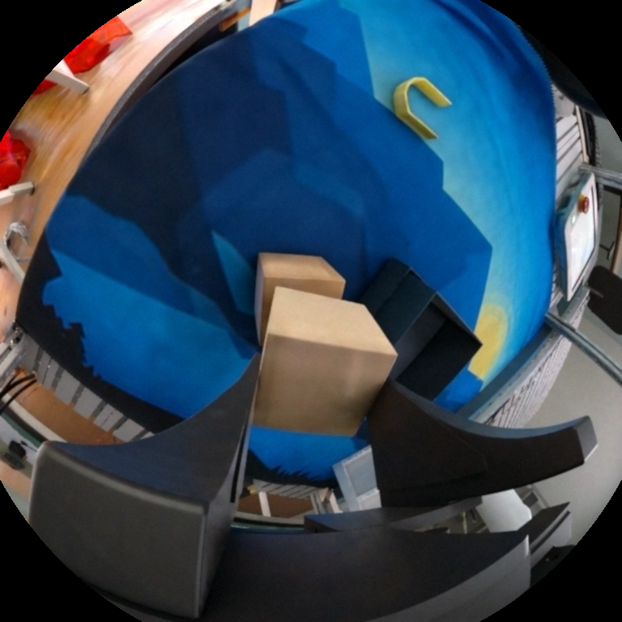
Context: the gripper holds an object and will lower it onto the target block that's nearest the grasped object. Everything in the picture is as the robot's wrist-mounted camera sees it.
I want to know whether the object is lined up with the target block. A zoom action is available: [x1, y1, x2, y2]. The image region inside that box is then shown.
[160, 230, 370, 440]
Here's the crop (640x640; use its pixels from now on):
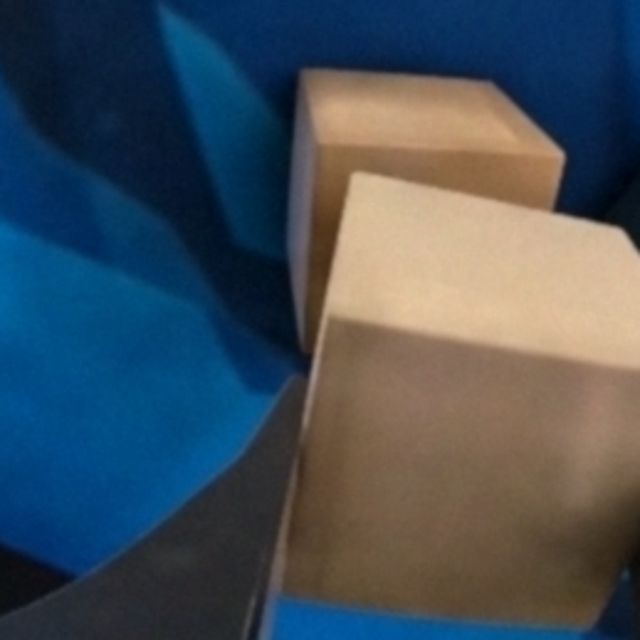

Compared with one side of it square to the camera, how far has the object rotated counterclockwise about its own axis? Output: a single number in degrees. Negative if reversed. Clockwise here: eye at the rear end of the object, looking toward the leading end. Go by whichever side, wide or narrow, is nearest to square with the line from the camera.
-21.7

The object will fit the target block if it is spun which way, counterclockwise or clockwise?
counterclockwise

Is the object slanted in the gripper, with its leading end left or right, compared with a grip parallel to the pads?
right

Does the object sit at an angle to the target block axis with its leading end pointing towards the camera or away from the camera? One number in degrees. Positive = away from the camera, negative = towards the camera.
9.6

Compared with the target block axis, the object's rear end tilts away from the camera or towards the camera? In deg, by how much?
9.6° towards

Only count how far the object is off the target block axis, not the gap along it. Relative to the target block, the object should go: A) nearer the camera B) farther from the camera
A

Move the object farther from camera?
No

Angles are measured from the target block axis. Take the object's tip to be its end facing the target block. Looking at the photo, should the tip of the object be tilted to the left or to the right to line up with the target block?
To the left.

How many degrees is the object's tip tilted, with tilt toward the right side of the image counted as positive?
7.9°
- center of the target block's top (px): (429, 257)
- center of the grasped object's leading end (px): (457, 322)
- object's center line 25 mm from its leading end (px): (467, 385)
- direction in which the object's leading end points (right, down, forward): [-0.08, -0.40, 0.91]
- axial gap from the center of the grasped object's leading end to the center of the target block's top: 22.9 mm
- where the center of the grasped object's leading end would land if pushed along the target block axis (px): (433, 270)
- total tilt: 12.4°
